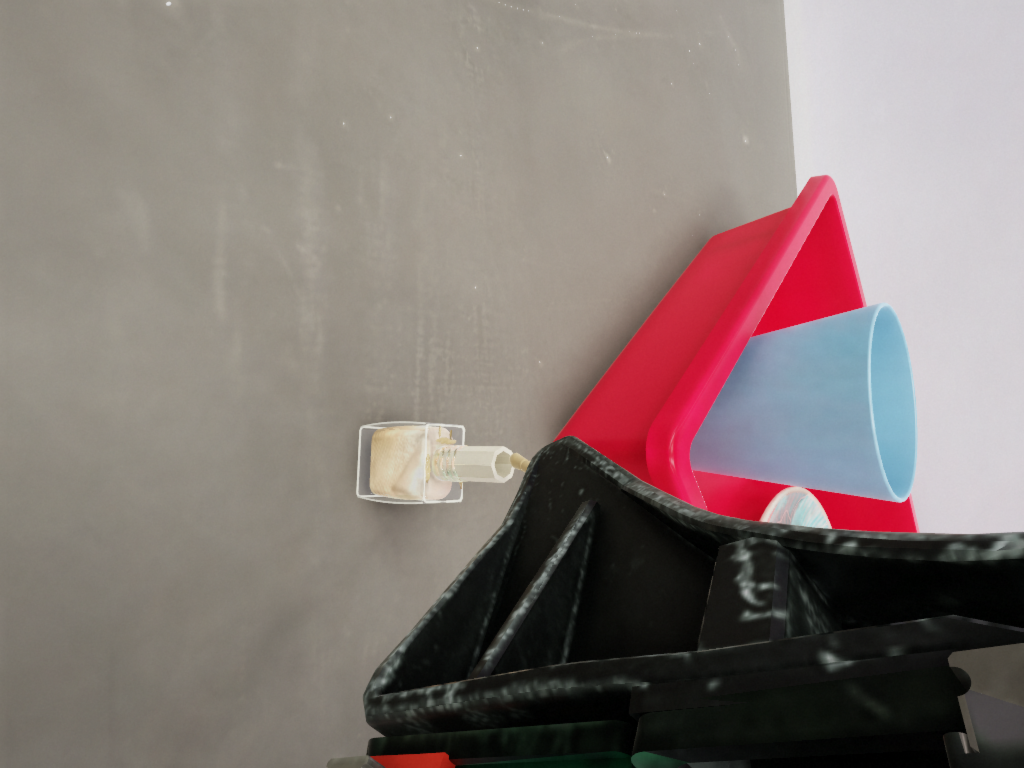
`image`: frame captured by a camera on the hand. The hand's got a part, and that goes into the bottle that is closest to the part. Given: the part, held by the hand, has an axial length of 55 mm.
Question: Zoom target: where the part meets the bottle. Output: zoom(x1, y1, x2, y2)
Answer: zoom(460, 390, 560, 490)
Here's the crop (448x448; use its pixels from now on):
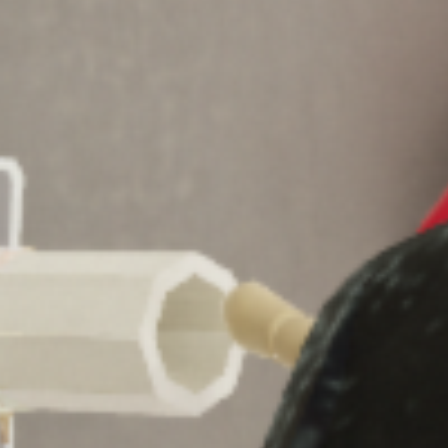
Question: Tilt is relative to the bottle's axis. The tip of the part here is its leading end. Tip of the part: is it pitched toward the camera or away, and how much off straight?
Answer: Away, 24°
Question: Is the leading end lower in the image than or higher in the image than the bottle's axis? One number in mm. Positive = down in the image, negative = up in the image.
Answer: -2.0
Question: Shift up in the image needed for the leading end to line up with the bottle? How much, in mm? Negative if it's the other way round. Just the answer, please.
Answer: -2.0
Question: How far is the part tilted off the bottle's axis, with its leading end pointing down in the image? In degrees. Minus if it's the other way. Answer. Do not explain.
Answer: -13
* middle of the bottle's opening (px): [195, 334]
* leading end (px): [231, 306]
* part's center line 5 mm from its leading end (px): [262, 322]
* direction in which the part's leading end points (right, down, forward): [-0.41, -0.12, 0.91]
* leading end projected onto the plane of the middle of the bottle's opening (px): [197, 305]
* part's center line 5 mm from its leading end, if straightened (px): [287, 306]
